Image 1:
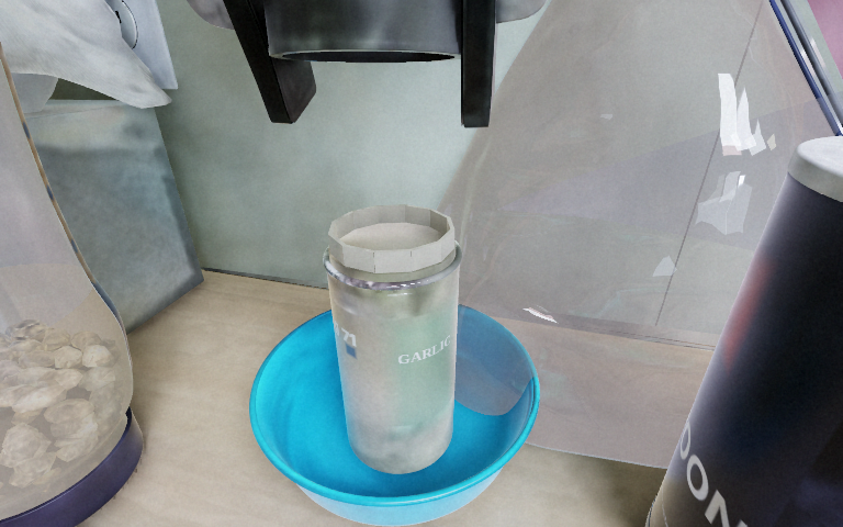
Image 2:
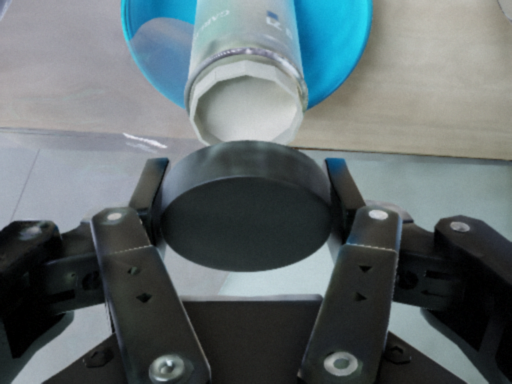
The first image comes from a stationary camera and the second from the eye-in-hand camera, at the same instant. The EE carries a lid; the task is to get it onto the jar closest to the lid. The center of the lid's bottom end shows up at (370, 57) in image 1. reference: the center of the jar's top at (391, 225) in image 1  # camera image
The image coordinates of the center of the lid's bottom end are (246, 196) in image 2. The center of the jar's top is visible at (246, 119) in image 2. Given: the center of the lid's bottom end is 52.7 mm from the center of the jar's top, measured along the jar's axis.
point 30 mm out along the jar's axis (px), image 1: (387, 137)
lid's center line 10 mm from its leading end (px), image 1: (368, 13)
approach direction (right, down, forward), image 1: [0.01, 0.89, 0.46]
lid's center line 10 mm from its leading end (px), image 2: (247, 224)
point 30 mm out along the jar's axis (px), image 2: (247, 174)
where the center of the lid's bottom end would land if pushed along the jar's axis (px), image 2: (245, 89)
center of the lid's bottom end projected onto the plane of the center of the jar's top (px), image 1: (381, 241)

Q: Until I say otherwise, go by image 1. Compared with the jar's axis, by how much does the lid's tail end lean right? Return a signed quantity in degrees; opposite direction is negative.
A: 1

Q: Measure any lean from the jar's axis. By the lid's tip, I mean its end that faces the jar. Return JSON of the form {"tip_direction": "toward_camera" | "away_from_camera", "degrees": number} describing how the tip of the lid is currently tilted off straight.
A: {"tip_direction": "toward_camera", "degrees": 4}

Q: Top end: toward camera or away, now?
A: away

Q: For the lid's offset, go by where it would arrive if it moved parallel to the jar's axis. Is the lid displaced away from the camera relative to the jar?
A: No
